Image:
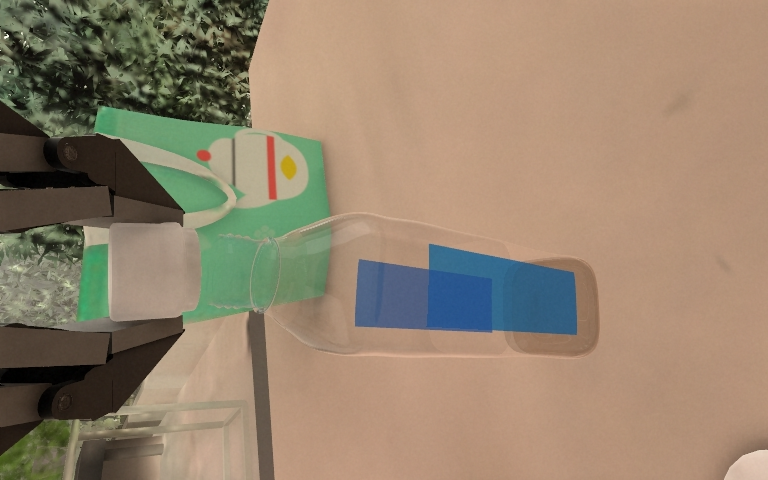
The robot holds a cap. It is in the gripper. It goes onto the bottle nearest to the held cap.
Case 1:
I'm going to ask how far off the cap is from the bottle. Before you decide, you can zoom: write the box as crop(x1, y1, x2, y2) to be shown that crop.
crop(80, 190, 260, 370)
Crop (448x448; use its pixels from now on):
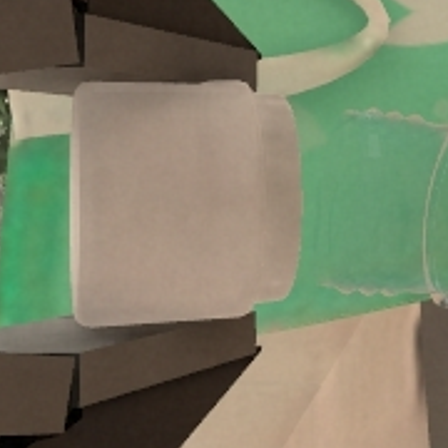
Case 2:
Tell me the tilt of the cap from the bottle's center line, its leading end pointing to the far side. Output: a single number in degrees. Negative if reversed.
0
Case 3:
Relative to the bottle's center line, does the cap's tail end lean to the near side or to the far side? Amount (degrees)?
0°
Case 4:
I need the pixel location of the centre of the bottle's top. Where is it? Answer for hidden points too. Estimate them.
(349, 198)
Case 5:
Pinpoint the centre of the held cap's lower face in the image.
(280, 196)
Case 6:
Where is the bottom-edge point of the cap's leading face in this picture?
(280, 300)
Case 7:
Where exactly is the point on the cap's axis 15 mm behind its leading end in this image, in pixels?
(159, 200)
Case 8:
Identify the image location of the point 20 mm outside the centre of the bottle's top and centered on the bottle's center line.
(194, 181)
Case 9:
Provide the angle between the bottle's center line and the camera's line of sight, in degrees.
77
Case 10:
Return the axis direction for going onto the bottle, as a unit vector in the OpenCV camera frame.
[0.82, 0.16, 0.55]
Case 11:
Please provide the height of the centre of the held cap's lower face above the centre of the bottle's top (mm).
9
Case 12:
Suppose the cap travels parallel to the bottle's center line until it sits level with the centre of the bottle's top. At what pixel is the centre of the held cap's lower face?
(343, 203)
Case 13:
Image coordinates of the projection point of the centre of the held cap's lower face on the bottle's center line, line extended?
(285, 191)
